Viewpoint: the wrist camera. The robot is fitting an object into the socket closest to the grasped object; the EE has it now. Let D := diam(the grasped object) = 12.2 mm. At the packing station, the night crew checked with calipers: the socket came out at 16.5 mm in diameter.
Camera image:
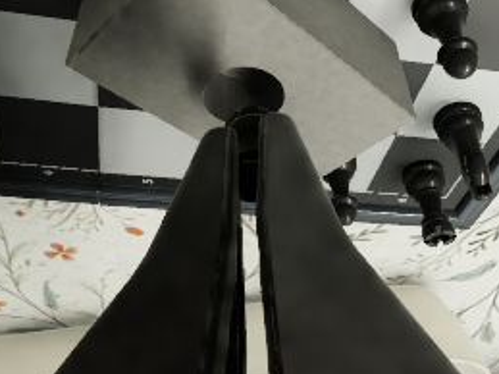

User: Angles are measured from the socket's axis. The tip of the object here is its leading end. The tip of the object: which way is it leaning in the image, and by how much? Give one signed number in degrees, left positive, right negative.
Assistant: -1.6°

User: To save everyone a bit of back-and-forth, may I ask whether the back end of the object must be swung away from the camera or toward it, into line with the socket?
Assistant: Away

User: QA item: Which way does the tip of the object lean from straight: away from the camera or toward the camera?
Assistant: The tip leans 27.8° away from the camera.

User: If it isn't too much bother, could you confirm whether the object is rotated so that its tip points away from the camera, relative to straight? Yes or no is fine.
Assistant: Yes

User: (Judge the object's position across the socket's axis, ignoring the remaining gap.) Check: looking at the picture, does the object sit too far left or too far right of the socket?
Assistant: Too far right

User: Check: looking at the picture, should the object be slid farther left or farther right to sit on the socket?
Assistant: Farther left
